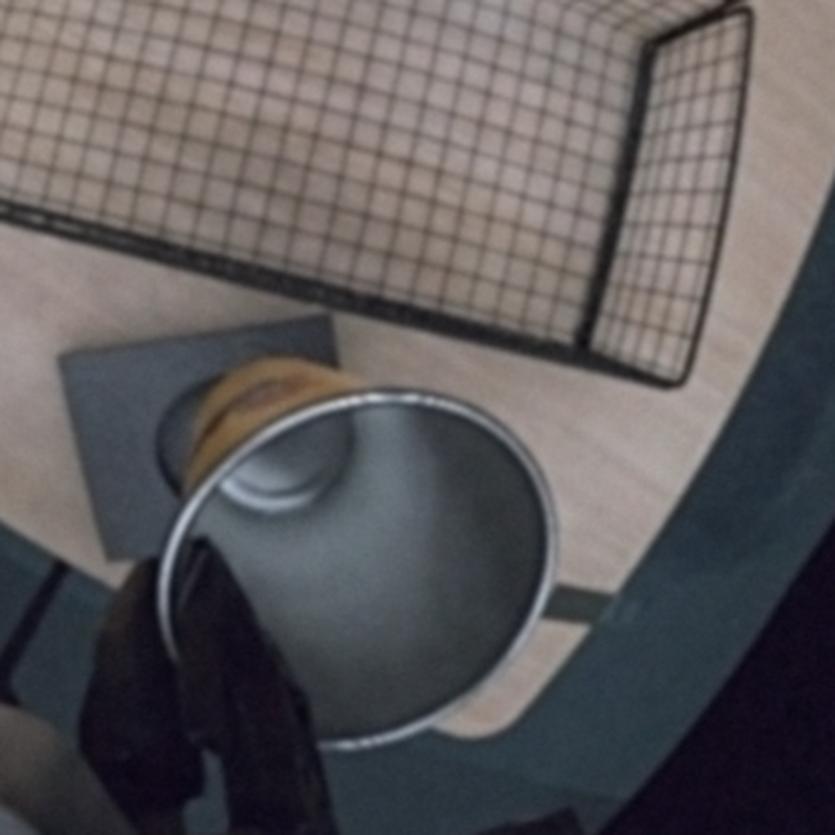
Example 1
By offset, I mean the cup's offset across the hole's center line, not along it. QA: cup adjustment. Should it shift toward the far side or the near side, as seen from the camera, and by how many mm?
Far side, 13.3 mm

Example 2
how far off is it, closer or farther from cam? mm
closer, 13.3 mm

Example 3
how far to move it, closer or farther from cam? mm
farther, 13.3 mm

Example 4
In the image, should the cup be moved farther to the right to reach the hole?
No

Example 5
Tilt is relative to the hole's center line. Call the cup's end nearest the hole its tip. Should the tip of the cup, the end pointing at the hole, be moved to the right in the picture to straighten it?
Yes

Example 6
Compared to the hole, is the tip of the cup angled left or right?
Left.

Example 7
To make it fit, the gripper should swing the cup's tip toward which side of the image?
Right
